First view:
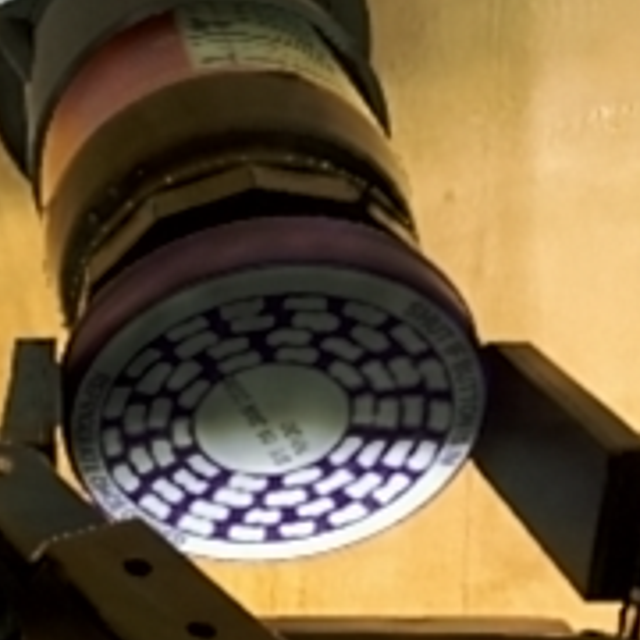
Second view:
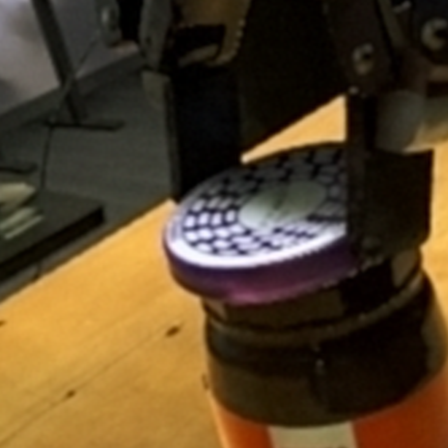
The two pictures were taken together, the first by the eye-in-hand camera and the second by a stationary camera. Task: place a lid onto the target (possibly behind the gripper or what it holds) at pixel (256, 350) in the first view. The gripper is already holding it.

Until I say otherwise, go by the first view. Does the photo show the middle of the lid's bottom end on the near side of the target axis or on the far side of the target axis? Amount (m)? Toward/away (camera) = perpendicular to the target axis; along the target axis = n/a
0.0033 m to the far side
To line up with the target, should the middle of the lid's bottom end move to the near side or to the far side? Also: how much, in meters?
0.0033 m to the near side
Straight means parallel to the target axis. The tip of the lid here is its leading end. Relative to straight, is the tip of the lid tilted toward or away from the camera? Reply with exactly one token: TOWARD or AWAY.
TOWARD
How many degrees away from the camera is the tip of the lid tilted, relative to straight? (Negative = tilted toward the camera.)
-5°
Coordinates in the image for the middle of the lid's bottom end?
(263, 388)
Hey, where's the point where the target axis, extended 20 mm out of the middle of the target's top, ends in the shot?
(279, 429)
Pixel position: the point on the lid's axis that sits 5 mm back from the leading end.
(268, 410)
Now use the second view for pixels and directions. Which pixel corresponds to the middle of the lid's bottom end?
(289, 228)
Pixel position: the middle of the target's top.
(302, 242)
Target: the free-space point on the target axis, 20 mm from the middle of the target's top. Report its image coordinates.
(286, 173)
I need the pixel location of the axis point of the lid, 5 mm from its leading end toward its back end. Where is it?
(284, 212)
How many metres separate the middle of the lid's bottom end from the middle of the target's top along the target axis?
0.0058 m
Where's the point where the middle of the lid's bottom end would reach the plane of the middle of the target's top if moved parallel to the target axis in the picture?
(293, 248)
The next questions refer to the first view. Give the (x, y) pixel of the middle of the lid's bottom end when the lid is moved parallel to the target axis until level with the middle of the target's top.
(257, 367)
